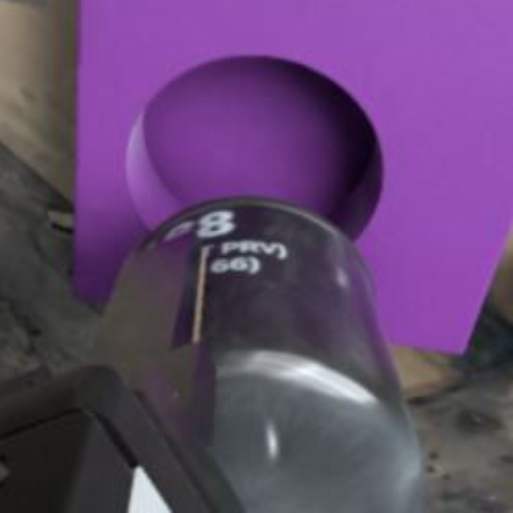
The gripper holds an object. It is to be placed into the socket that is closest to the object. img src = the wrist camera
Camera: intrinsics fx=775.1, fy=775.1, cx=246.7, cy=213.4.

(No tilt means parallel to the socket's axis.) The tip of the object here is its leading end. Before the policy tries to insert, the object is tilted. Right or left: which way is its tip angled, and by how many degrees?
Left, 3 degrees
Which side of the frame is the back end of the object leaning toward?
Right
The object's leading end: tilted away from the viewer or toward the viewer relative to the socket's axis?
Away
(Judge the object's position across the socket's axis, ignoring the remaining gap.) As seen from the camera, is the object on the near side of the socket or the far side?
far
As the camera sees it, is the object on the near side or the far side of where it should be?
the far side
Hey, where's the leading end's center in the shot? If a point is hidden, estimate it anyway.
(245, 311)
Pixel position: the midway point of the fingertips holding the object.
(239, 387)
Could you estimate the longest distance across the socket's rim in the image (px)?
257
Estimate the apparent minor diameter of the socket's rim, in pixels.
224
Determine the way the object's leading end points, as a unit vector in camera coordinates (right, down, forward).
[-0.01, -0.41, 0.91]
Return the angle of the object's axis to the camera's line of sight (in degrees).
31
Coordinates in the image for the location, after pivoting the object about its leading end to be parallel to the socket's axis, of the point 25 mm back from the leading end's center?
(239, 379)
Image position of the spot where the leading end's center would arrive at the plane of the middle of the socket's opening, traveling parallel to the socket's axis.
(251, 257)
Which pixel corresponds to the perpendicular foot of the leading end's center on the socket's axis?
(248, 226)
